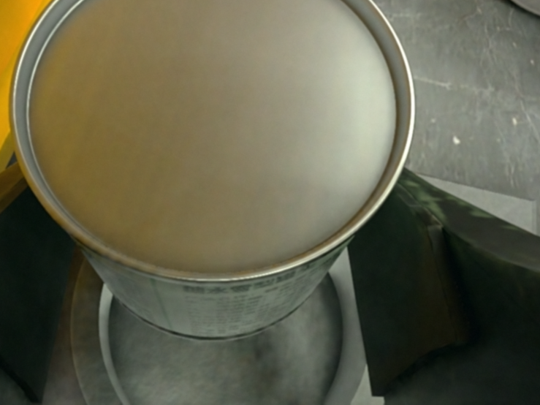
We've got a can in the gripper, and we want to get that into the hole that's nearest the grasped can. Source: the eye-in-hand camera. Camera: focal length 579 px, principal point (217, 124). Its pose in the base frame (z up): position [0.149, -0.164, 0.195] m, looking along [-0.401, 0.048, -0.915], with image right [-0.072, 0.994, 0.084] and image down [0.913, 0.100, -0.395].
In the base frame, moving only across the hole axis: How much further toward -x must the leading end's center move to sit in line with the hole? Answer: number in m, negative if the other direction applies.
-0.0246
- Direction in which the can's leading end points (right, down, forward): [-0.01, 0.47, 0.88]
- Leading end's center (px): (212, 209)

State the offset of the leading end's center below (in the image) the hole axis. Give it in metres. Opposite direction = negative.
-0.0252
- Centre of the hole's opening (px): (237, 311)

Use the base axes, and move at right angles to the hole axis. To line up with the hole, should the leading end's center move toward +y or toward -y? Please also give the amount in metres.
+y, 0.0089 m

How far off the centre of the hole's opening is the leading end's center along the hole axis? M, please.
Can't tell exactly from nearly end-on: about 0.0010 to 0.0180 m. A side view would help.
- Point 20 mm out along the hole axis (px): (247, 303)

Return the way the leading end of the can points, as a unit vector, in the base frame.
[0.07, 0.08, -0.99]

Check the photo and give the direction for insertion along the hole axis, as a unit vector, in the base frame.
[0.00, 0.00, -1.00]
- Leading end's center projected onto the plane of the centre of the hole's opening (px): (210, 216)

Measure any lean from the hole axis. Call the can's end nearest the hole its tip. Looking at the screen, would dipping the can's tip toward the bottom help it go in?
No

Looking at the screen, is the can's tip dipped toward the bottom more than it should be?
Yes
